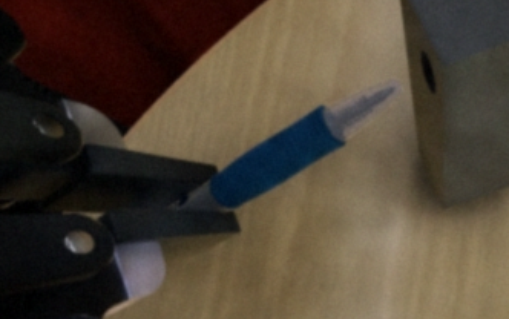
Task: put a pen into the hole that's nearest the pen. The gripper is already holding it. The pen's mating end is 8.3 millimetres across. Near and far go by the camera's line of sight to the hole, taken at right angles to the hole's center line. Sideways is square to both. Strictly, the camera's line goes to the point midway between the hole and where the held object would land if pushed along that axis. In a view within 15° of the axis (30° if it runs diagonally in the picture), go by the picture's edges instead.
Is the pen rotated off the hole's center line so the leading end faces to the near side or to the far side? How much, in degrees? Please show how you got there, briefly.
If it were straight, the pen would be seen about 83° from end-on
It's seen about 98° from end-on
Its rear end leans 98 - 83 = 15° to the far side, so its leading end points to the near side
Answer: near side, 15 degrees

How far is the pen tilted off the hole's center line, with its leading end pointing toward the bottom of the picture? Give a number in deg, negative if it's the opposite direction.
-11

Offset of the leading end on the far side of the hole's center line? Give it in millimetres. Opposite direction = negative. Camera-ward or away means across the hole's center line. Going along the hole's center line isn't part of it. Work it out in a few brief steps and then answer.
Leading end at (399, 84), hole at (428, 72)
Gap along the axis ≈ 6.5 mm
Pushed straight in, it lands at (428, 73)
Its miss has a component of 0.2 px to the far side
Scale that way ≈ 0.98 px/mm
Offset = 0.2 / 0.98 = 0.2 mm
Answer: +0.2

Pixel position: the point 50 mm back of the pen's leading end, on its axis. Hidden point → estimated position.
(244, 182)

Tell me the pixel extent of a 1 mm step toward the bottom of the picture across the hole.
4.9
